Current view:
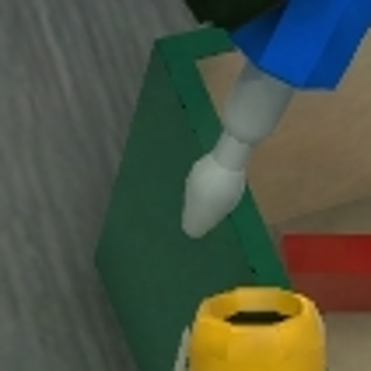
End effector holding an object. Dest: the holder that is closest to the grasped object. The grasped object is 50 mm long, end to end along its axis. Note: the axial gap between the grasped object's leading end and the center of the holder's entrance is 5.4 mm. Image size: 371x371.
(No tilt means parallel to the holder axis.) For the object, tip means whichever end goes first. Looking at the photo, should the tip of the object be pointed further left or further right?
It should be pointed further right.

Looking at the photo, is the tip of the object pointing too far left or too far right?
It's pointing too far left.

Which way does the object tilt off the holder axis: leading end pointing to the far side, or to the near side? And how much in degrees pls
14 degrees to the far side

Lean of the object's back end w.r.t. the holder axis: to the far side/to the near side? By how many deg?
14 degrees to the near side

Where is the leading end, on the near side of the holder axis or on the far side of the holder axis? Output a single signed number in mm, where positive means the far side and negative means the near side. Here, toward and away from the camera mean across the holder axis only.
3.8

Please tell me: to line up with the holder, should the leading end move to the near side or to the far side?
near side

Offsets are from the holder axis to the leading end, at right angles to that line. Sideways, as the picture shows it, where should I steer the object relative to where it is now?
Further right

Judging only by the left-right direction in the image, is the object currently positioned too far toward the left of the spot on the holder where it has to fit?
Yes
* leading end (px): x=190, y=233
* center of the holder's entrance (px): x=257, y=308
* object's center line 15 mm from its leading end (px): x=270, y=78
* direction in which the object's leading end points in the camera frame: [-0.45, 0.67, 0.59]
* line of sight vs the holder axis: 70 degrees
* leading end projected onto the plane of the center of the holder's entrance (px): x=195, y=295
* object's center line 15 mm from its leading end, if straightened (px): x=177, y=45
